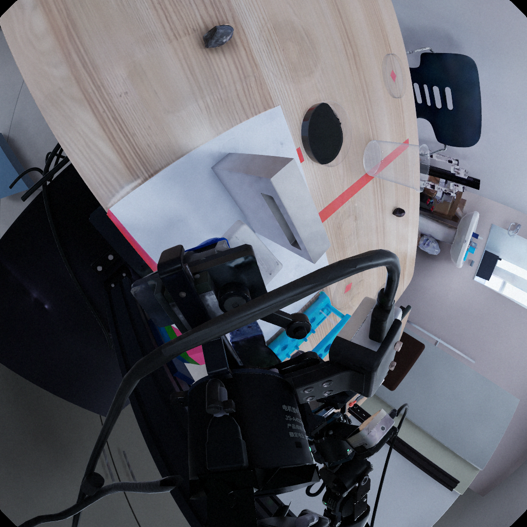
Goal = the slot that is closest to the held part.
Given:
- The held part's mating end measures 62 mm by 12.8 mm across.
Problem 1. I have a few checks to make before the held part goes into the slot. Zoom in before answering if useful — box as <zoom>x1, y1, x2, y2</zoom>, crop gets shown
<zoom>230, 170, 340, 280</zoom>
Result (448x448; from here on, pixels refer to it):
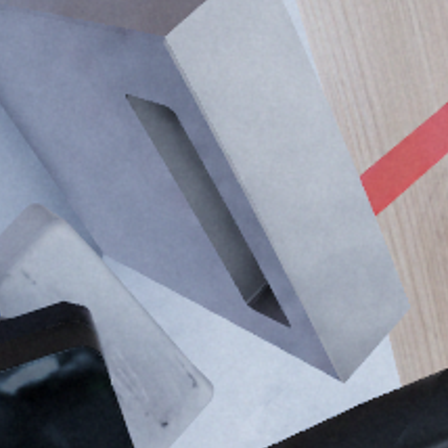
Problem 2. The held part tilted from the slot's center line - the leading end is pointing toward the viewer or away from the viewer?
toward
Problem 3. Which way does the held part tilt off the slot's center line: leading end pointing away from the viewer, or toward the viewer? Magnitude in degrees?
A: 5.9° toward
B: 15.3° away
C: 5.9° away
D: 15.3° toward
A
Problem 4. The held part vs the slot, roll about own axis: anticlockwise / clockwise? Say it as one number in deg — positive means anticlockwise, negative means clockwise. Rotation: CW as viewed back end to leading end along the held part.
4.5
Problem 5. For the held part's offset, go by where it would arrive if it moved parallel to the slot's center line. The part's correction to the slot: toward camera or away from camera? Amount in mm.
Toward camera, 11 mm.
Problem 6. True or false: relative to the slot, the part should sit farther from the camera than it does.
False
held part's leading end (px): (135, 300)
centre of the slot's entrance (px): (215, 219)
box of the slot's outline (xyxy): [122, 92, 293, 330]
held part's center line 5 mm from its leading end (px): (119, 317)
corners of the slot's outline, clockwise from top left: (122, 92), (172, 107), (293, 330), (248, 306)
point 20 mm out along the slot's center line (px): (148, 286)
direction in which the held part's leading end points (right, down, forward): [0.68, -0.73, 0.07]
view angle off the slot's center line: 70.4°
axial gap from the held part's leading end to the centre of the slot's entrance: 21 mm
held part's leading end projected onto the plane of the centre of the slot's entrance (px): (202, 232)
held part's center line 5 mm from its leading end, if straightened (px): (119, 317)
